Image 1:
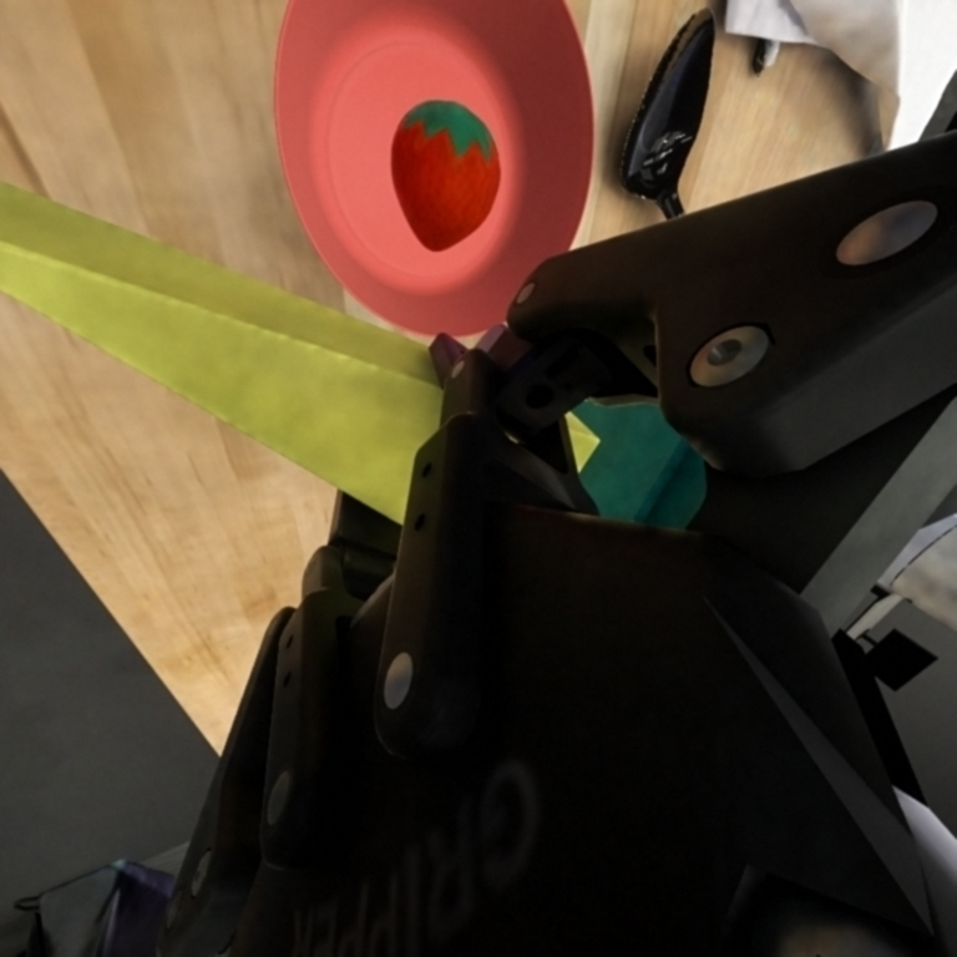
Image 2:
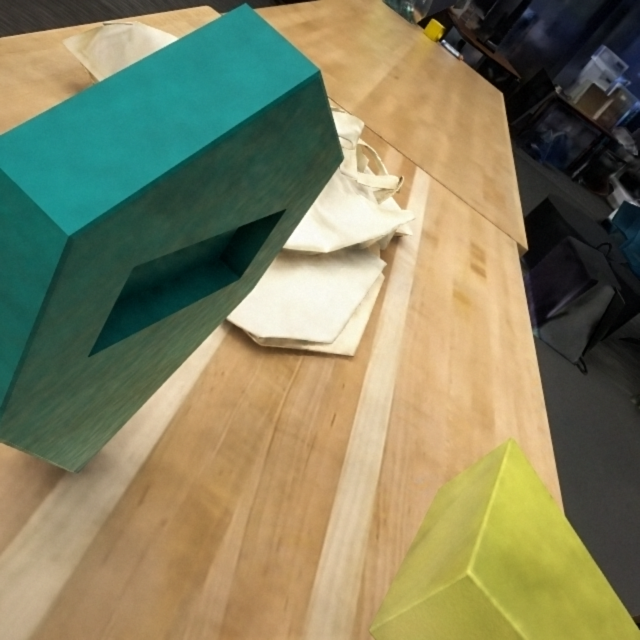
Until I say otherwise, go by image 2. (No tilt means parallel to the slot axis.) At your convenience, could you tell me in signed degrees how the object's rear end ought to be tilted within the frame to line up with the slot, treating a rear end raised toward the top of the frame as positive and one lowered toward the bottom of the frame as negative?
+4°
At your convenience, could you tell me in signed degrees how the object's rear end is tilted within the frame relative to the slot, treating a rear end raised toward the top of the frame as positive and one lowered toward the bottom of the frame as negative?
-4°
